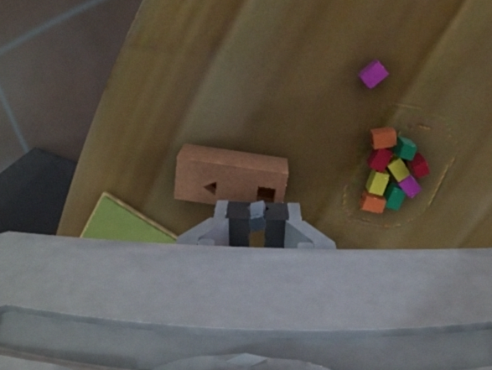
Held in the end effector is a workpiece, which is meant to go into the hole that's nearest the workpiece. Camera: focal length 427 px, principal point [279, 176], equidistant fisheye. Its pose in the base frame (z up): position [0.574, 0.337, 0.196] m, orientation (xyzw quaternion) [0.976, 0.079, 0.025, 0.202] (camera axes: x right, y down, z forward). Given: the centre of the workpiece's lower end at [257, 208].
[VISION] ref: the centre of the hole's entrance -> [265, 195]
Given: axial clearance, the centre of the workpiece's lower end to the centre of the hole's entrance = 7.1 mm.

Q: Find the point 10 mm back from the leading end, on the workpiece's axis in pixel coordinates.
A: [257, 222]
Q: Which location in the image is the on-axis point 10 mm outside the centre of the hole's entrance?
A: [265, 205]
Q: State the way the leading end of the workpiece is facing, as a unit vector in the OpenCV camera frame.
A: [-0.01, -0.53, 0.85]
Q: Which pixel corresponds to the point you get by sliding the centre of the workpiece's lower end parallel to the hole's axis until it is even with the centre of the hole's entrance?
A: [258, 201]
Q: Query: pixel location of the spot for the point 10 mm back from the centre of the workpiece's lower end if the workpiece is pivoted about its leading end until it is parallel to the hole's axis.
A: [257, 219]
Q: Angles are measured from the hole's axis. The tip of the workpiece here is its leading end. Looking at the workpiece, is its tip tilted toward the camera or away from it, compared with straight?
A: toward
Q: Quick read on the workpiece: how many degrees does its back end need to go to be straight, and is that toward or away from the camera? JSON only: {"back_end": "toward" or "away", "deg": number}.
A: {"back_end": "toward", "deg": 8}
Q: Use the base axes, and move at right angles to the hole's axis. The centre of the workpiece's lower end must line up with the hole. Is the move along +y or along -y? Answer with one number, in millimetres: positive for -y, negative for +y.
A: -3.4
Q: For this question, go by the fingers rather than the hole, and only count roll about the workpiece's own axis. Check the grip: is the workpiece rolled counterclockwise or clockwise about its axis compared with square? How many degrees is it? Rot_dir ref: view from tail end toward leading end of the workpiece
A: counterclockwise, 19°
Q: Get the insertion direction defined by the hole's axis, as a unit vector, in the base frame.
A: [0.00, 0.00, -1.00]
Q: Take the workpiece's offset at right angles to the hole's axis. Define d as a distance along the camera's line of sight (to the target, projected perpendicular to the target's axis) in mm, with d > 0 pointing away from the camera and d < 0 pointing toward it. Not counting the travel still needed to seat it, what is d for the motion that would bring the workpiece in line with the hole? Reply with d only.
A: -3.1
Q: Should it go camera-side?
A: Yes.
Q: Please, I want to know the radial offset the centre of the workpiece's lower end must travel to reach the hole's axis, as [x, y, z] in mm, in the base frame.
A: [3.0, 3.4, 0.0]
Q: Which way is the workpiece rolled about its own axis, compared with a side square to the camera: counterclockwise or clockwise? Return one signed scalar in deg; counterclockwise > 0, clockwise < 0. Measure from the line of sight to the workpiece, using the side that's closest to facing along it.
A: 21
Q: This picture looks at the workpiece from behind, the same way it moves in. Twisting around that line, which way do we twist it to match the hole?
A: Clockwise.
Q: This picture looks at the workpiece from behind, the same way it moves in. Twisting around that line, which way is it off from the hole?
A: Counterclockwise.
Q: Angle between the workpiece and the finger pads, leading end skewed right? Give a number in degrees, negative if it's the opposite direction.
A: 0
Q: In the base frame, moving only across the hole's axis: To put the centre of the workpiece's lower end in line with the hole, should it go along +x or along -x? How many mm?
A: +x, 3.0 mm
